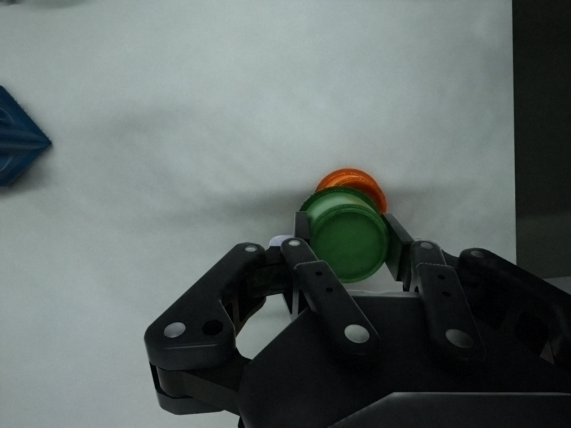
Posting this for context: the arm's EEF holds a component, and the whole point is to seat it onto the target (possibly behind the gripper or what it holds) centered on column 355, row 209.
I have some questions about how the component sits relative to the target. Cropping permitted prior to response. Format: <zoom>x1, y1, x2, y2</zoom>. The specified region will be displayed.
<zoom>260, 130, 440, 310</zoom>
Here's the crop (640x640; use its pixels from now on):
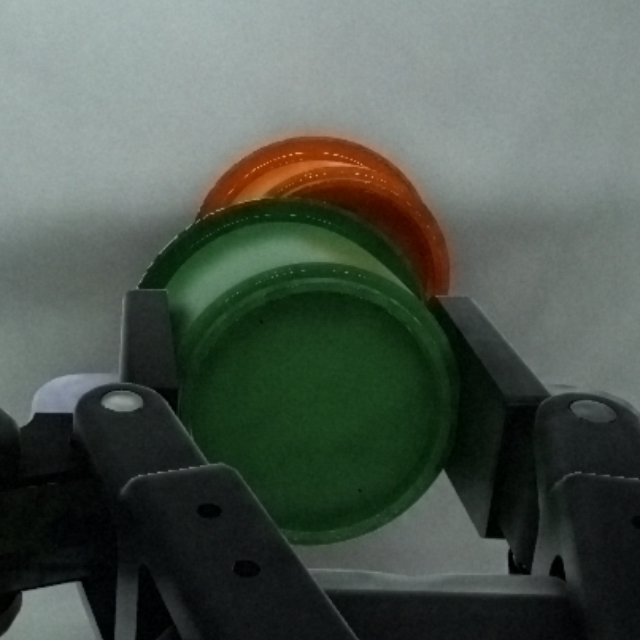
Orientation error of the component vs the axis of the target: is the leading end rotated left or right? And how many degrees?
Left, 1°
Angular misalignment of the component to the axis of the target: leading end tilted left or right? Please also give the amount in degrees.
Left, 1°
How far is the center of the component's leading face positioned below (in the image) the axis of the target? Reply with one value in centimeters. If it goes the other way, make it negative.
1.18
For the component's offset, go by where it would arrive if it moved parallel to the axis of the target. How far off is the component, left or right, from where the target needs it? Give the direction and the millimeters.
11.3 mm left
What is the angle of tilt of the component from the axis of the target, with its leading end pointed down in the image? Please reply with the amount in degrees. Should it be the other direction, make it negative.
-3
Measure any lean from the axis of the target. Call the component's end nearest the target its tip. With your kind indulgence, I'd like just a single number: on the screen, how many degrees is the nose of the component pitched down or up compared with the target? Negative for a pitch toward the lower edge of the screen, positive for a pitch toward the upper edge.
+3°
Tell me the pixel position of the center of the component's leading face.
x=276, y=348
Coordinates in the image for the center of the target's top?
x=339, y=281
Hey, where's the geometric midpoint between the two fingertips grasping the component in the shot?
x=288, y=341
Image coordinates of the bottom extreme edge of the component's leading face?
x=270, y=492
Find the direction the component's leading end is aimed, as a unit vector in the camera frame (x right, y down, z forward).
[0.02, -0.21, 0.98]
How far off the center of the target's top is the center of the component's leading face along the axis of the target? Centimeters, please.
Can't tell exactly when looking along the axis: roughly 0.00 to 1.90 cm. A side view would settle it.
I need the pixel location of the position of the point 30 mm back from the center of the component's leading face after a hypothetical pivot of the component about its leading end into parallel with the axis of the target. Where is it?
x=302, y=390
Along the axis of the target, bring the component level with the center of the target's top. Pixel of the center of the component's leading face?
x=273, y=345
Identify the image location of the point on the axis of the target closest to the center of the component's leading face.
x=342, y=284
